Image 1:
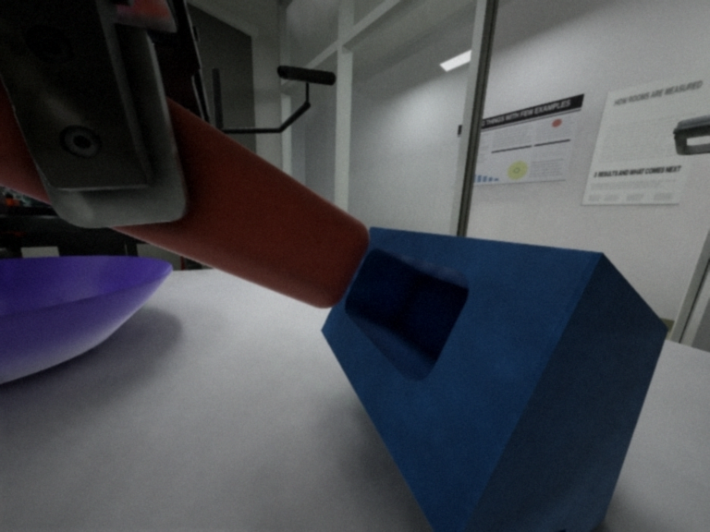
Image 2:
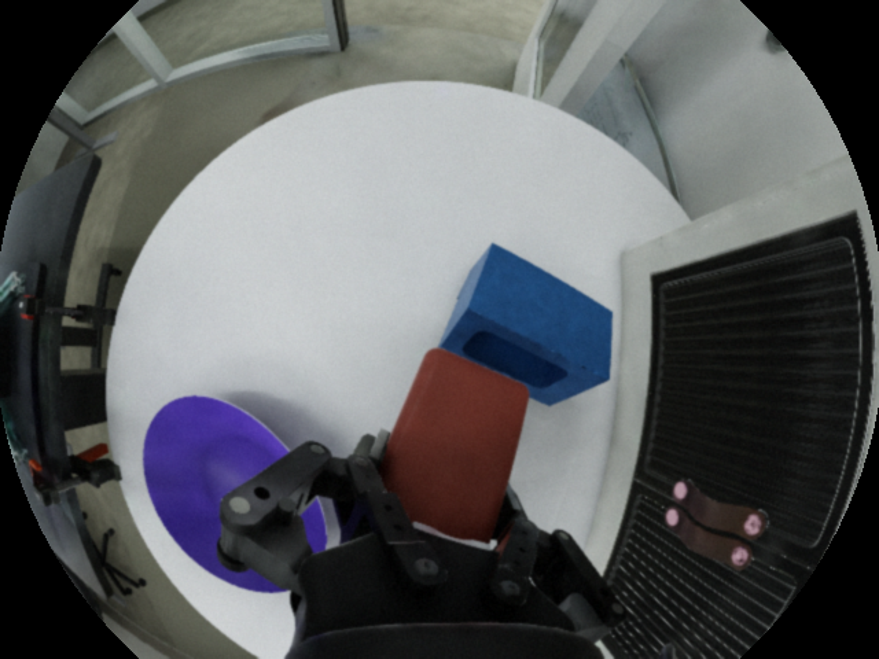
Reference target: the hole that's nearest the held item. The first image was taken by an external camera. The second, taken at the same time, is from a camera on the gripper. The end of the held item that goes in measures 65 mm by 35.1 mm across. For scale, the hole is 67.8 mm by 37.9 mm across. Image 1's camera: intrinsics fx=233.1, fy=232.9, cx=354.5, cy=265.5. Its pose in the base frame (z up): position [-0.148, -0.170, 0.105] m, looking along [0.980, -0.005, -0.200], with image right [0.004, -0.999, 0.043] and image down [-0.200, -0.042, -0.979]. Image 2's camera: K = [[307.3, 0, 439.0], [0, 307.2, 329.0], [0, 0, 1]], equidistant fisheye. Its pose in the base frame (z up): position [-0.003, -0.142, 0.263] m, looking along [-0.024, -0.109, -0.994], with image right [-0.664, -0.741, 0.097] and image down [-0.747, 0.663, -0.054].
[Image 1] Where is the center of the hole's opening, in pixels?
[388, 297]
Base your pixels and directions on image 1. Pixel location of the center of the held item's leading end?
[332, 261]
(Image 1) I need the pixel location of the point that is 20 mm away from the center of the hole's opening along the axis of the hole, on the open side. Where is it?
[348, 280]
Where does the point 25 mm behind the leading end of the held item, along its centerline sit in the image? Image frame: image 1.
[283, 236]
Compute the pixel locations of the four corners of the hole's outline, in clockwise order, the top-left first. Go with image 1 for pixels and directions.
[371, 245], [478, 275], [420, 395], [341, 308]
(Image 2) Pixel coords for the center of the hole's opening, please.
[514, 362]
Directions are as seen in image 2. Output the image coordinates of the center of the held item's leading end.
[475, 373]
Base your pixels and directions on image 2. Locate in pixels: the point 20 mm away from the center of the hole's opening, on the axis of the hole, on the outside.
[507, 389]
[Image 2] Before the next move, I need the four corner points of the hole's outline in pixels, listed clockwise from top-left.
[479, 327], [572, 373], [541, 390], [458, 351]
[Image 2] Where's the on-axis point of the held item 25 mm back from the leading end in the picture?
[463, 411]
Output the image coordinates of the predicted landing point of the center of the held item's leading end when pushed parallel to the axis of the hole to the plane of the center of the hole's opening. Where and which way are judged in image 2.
[484, 345]
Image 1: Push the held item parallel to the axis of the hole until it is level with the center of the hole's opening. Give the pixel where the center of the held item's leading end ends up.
[366, 277]
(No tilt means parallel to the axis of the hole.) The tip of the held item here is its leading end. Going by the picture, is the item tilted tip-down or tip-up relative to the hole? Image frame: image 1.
tip-down
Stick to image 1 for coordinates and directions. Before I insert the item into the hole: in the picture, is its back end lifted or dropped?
Lifted
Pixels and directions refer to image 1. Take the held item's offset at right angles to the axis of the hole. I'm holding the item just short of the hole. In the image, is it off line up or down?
up
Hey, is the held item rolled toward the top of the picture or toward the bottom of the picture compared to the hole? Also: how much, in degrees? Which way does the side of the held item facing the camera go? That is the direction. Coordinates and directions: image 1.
2° up
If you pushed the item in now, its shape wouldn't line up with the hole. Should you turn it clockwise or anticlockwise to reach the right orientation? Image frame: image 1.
Turn it clockwise.
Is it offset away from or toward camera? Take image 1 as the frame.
Away
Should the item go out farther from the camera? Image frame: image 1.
No
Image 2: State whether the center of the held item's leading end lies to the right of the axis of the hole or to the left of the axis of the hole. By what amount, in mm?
21.6 mm left
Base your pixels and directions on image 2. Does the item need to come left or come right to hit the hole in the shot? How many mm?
Right, 21.6 mm
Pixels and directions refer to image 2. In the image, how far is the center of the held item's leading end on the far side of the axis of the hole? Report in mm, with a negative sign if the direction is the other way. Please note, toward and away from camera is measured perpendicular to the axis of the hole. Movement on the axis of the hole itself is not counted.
-10.1
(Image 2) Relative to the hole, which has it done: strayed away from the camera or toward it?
toward
